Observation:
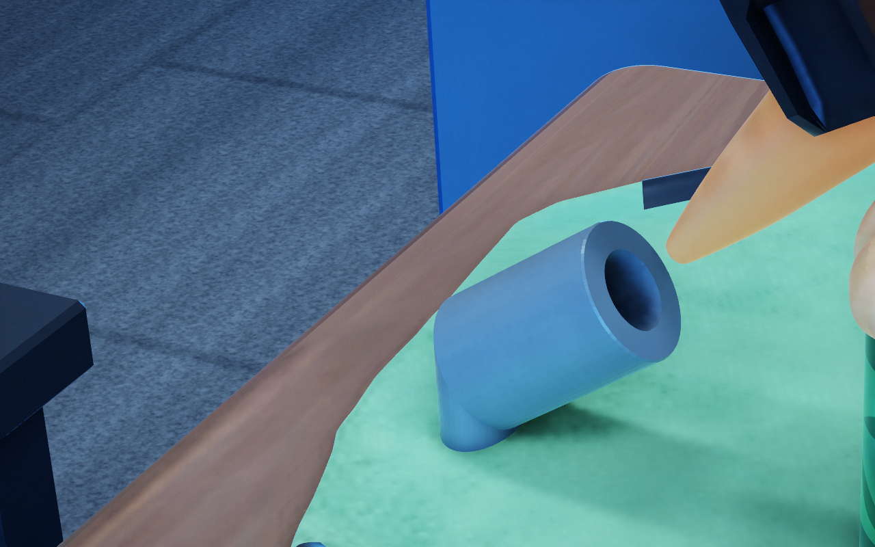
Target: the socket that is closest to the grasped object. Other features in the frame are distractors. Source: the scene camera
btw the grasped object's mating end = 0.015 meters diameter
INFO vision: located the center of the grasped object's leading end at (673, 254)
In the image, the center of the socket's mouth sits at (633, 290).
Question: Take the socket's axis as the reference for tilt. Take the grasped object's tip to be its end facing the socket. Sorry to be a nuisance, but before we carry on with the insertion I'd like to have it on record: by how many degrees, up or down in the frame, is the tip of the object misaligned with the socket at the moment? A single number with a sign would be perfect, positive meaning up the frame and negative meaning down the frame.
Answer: -13°

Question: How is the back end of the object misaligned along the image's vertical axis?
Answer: Tilted up

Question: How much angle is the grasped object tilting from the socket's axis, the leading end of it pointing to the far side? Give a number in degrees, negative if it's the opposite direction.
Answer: +1

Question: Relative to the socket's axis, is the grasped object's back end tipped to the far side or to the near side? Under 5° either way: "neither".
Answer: neither

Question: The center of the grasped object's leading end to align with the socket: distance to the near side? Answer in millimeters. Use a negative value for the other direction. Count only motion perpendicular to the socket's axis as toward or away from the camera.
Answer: +1.7

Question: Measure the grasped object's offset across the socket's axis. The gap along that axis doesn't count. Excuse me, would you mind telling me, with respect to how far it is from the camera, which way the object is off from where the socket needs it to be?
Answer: Too far from the camera

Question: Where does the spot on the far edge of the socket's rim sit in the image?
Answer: (654, 279)

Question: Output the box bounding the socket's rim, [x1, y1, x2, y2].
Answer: [604, 249, 661, 331]

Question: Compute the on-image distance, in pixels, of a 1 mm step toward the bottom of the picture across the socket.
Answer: 4.9

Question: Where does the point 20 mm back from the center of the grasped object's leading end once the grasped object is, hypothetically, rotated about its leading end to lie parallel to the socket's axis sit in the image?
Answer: (751, 217)

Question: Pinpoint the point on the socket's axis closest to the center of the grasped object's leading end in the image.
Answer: (676, 269)

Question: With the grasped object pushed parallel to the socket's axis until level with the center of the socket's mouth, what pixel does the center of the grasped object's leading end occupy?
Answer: (631, 275)

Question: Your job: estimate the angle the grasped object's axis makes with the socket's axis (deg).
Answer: 13
